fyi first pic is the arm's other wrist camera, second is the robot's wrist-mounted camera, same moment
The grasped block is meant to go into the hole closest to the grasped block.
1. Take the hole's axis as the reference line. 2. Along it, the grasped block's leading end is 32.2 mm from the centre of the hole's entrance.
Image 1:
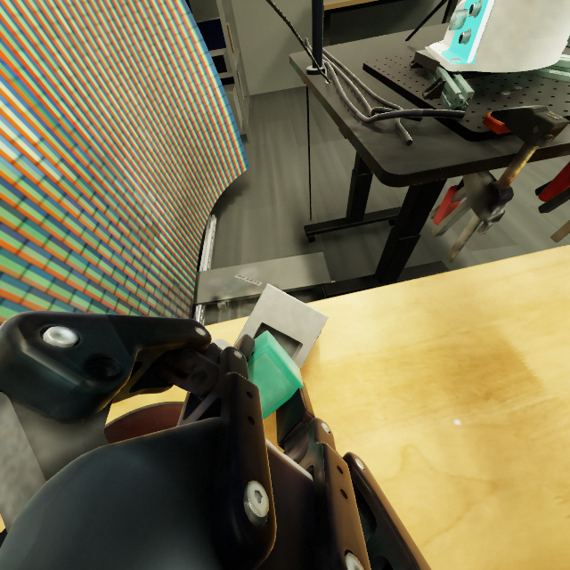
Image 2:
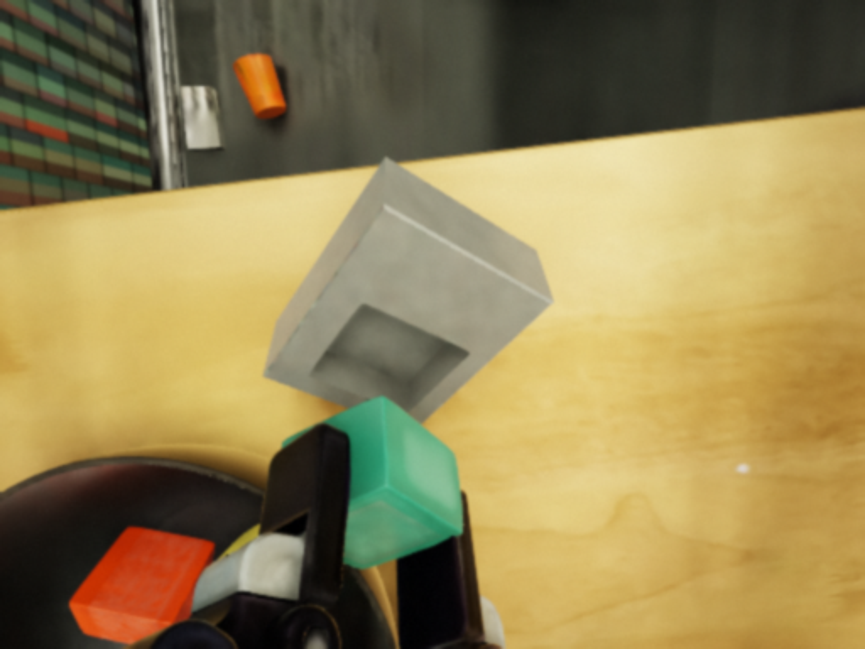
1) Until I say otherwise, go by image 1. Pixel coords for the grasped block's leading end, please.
[264, 364]

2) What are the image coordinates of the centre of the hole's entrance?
[272, 352]

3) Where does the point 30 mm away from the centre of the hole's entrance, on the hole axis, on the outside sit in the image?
[270, 365]

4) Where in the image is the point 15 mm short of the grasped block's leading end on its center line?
[263, 374]

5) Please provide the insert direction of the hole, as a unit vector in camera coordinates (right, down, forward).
[-0.03, 0.00, 1.00]

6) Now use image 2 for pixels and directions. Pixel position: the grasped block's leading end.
[371, 446]

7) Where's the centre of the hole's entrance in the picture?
[387, 363]

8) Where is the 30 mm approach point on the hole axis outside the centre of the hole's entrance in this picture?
[386, 443]

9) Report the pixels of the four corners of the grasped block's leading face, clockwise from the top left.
[278, 438], [384, 391], [456, 452], [360, 489]

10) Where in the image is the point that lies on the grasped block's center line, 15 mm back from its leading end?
[370, 498]

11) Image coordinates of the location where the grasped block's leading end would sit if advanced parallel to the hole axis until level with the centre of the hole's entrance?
[374, 359]

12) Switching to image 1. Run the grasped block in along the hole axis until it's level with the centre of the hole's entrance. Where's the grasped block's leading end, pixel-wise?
[267, 350]

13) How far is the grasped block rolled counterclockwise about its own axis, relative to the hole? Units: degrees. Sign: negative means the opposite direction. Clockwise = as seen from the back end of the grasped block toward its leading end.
-23.4

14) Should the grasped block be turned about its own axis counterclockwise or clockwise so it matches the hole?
counterclockwise

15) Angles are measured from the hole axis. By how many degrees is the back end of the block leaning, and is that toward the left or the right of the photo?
1.9°, toward the right.

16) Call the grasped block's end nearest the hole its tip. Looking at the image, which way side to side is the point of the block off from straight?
Left

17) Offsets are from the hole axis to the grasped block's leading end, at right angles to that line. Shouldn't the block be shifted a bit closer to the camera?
No

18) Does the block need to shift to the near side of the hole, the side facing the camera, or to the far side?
far

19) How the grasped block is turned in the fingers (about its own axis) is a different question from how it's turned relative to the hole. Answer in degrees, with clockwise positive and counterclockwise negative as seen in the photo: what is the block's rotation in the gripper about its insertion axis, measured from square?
+10.3°

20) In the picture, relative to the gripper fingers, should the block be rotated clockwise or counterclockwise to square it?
It should be rotated counterclockwise.

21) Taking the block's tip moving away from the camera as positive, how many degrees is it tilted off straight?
-2.6°

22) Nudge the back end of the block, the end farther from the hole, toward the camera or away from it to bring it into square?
Toward the camera

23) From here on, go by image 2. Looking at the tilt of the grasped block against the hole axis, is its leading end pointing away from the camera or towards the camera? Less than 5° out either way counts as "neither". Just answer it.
neither

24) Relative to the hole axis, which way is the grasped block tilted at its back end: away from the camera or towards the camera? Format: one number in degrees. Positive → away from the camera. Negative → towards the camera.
2.9

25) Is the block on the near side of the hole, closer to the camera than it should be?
Yes

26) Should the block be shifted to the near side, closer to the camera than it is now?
No
